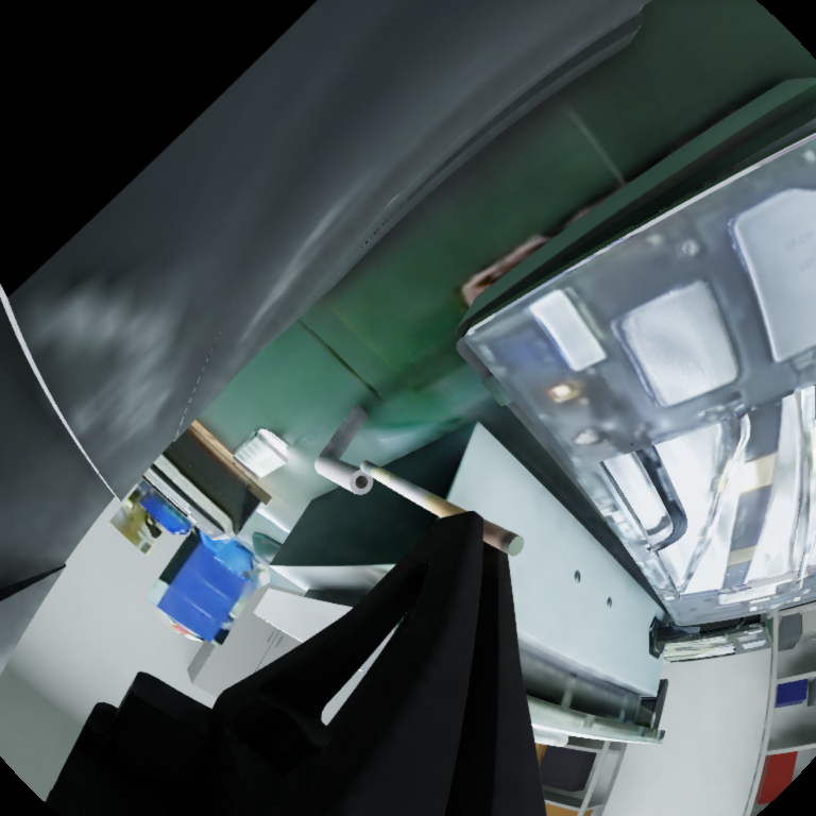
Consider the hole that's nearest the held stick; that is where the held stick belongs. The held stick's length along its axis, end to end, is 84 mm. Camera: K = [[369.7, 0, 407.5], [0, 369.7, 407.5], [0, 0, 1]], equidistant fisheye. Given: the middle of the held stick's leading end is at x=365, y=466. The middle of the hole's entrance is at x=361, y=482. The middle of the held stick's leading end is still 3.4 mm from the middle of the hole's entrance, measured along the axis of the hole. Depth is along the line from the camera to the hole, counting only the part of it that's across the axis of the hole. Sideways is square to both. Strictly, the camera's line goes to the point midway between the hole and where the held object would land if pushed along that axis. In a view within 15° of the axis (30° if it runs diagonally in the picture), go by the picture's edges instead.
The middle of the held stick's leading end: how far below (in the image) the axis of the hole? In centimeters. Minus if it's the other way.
-0.7

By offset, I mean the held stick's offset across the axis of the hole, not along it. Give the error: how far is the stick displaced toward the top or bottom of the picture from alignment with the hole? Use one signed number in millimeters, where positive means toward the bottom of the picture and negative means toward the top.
-7 mm

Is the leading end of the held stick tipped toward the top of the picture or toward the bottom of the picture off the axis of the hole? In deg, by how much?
Up, 4°

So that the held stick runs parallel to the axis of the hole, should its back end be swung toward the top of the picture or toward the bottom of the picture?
Up

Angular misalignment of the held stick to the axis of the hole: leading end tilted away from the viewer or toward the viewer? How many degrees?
Away, 1°

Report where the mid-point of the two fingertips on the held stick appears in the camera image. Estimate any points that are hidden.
x=472, y=522

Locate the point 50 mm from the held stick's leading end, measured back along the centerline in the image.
x=432, y=502

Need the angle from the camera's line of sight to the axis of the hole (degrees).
27°

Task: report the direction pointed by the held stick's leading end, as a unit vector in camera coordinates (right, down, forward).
[-0.48, -0.07, 0.88]

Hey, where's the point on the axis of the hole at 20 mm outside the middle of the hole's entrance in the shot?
x=384, y=492

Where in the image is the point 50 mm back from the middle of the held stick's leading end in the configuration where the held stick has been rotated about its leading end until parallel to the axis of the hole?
x=439, y=491

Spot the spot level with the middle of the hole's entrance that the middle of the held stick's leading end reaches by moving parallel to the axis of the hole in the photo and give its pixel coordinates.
x=362, y=464
